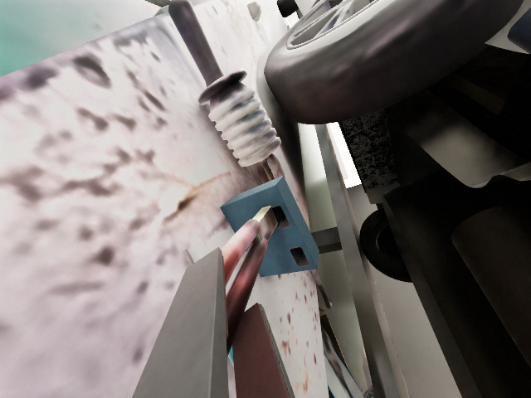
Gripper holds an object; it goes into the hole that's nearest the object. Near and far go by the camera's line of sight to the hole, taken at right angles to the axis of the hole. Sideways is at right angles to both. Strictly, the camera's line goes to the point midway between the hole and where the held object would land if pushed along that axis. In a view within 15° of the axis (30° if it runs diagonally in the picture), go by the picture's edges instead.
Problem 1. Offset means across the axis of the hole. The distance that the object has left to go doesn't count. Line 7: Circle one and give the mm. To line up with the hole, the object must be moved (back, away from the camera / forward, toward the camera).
Back, away from the camera, 3.0 mm
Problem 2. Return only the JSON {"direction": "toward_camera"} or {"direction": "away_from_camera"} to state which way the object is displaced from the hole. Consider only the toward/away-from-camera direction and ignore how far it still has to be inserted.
{"direction": "toward_camera"}
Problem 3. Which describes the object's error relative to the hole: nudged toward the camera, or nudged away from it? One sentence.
It's nudged toward the camera.
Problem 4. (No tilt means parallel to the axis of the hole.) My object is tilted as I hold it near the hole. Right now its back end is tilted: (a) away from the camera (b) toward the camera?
b
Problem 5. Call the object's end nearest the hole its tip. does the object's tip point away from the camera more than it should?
yes
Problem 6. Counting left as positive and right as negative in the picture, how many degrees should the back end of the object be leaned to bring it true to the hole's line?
2°
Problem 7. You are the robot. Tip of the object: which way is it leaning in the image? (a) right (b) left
b
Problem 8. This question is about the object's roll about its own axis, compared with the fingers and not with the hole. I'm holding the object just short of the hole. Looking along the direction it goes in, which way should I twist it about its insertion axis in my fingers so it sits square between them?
Counterclockwise
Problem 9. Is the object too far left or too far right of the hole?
left
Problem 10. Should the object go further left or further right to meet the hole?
right
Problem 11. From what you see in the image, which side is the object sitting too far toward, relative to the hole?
The left
